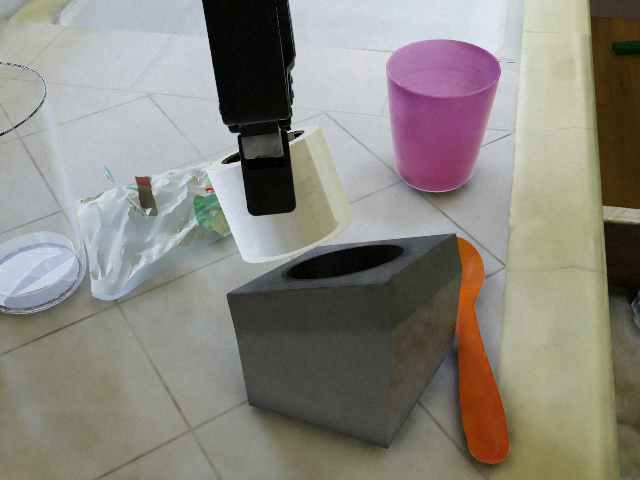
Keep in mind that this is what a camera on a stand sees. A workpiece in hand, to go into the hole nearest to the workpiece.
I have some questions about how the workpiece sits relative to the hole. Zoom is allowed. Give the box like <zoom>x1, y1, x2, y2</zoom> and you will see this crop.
<zoom>110, 50, 460, 400</zoom>
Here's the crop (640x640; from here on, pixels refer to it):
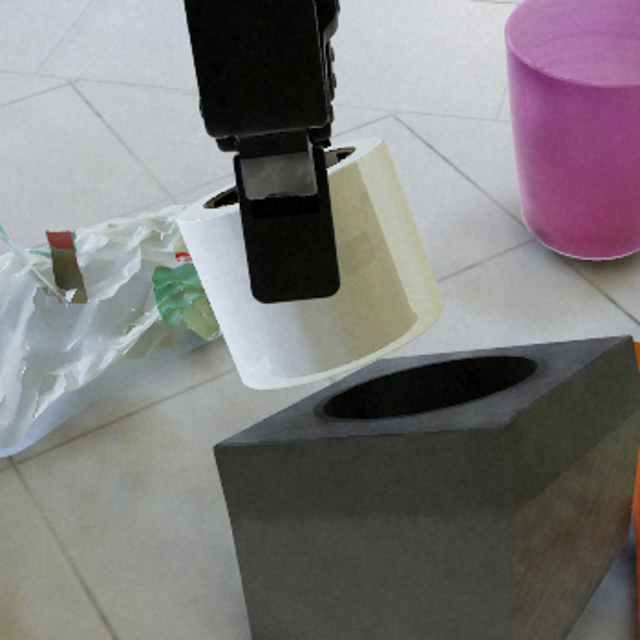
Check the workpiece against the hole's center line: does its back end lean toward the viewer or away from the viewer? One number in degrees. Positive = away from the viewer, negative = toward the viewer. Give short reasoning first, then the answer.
If it were straight, the workpiece would be seen about 81° from end-on
It's seen about 75° from end-on
Its back end leans 81 - 75 = 6° toward the viewer, so its leading end points away from the viewer
Answer: -6
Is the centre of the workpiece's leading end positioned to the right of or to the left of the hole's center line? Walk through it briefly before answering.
Leading end at [343, 342], hole at [430, 385]
Gap along the axis ≈ 16.6 mm
Pushed straight in, it lands at [356, 401]
Its miss has a component of 74.7 px to the left
Scale that way ≈ 3.67 px/mm
Offset = 74.7 / 3.67 = 20.4 mm
Answer: Left
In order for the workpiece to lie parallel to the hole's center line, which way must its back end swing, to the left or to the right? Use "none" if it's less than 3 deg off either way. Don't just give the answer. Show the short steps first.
Leading end at [343, 342]
10 mm back along its center line: [330, 309]
If it were straight, that would be at [335, 307]
The difference has a component of 5.4 px to the left
At about 3.72 px/mm, that's 5.4 / 3.72 = 1.5 mm
Its back end leans asin(1.5 / 10) = 9° that way, so its leading end points to the right
Answer: Right
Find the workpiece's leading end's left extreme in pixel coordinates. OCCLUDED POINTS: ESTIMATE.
[243, 380]
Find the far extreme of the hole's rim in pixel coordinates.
[422, 365]
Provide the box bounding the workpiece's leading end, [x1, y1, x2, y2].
[243, 298, 444, 391]
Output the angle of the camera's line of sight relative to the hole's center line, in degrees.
78
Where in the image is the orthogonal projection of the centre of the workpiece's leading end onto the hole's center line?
[417, 327]
